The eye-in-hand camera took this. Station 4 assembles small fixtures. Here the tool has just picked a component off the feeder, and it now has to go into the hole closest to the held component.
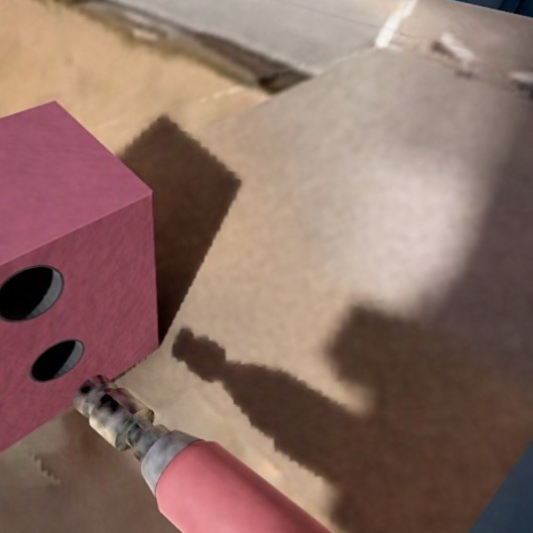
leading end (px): (90, 391)
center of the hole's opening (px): (58, 361)
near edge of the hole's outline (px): (48, 349)
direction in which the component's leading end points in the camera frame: [-0.77, -0.51, 0.38]
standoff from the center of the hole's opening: 1.7 cm
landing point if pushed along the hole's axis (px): (62, 358)
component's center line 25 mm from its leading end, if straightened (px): (133, 442)

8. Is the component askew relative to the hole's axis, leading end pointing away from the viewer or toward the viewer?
away

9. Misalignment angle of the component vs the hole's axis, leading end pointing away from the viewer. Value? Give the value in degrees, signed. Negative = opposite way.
10.3

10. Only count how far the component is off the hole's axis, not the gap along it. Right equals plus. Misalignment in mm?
2 mm

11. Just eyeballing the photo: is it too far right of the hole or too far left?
It's too far right.

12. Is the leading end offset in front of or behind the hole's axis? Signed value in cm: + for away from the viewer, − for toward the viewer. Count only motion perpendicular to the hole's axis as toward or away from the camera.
0.0

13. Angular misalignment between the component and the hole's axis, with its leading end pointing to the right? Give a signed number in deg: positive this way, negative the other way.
-7.2

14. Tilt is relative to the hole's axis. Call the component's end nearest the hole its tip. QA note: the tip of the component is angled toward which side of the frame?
Left
